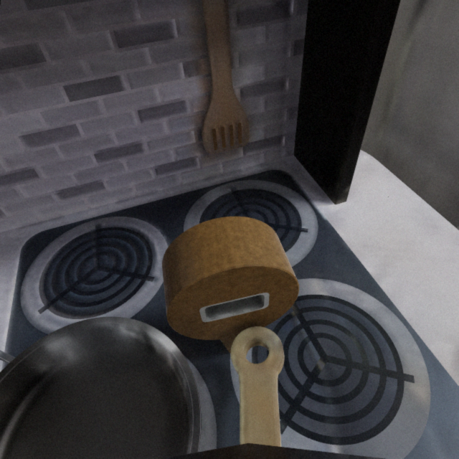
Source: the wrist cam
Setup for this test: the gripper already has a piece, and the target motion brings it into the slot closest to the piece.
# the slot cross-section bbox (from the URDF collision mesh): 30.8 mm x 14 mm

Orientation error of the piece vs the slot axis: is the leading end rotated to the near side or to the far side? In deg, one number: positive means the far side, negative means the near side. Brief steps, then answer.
If it were straight, the piece would be seen about 66° from end-on
It's seen about 64° from end-on
Its rear end leans 66 - 64 = 2° to the near side, so its leading end points to the far side
Answer: 2
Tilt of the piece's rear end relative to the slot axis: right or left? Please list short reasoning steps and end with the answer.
Leading end at (256, 329)
50 mm back along its center line: (260, 435)
If it were straight, that would be at (287, 432)
The difference has a component of 27.3 px left
At about 2.24 px/mm, that's 27.3 / 2.24 = 12.2 mm
Its rear end leans asin(12.2 / 50) = 14° that way, so its leading end points right
Answer: left
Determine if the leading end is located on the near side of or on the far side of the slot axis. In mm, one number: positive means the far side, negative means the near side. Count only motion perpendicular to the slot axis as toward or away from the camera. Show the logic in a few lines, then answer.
Leading end at (256, 329), slot at (235, 307)
Gap along the axis ≈ 4.4 mm
Pushed straight in, it lands at (254, 322)
Its miss has a component of 19.3 px to the far side
Scale that way ≈ 0.88 px/mm
Offset = 19.3 / 0.88 = 21.9 mm
Answer: 21.9
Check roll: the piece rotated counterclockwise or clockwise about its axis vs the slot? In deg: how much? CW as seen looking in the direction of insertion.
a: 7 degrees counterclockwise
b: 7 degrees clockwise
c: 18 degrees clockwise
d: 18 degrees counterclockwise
a
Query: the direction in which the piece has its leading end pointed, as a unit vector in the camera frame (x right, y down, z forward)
[0.03, -0.72, 0.69]
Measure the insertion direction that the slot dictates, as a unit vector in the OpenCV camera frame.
[-0.22, -0.71, 0.67]
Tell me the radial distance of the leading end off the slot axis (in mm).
23.4 mm
